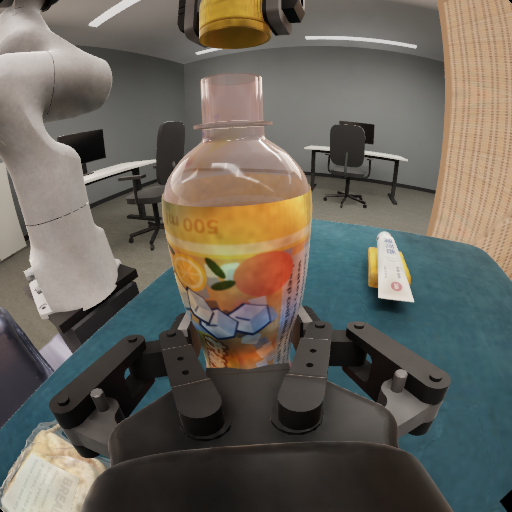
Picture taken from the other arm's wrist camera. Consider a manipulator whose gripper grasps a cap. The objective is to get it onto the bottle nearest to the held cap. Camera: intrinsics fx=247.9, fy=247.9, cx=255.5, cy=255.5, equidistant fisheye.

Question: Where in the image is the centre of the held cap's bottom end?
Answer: (234, 38)
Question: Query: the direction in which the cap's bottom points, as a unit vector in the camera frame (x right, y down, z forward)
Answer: [0.03, 0.87, 0.48]
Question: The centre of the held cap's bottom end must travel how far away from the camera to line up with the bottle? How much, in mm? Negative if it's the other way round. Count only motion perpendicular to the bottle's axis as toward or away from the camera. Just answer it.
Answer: -3.9
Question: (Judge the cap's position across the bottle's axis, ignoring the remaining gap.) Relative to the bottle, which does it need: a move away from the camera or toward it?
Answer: toward
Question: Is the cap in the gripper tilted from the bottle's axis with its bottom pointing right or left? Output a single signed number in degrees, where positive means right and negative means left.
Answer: 0
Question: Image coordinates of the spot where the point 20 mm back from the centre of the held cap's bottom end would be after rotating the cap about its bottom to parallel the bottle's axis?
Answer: (234, 2)
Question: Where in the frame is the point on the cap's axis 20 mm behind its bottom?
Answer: (234, 2)
